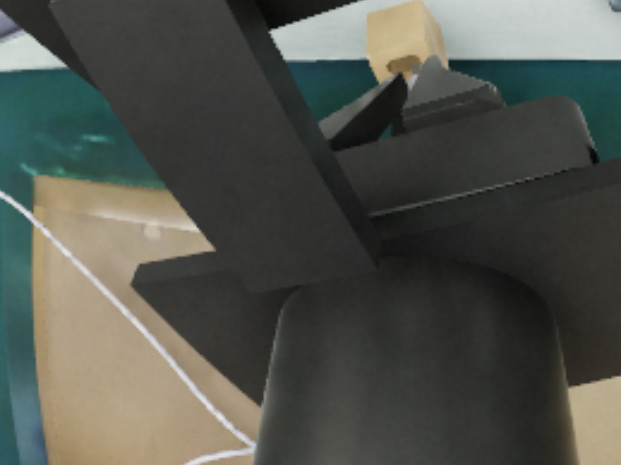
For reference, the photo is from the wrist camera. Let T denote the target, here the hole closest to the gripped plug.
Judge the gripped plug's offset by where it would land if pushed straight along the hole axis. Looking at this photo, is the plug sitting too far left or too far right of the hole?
It's sitting too far right.
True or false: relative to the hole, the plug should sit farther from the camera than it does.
True
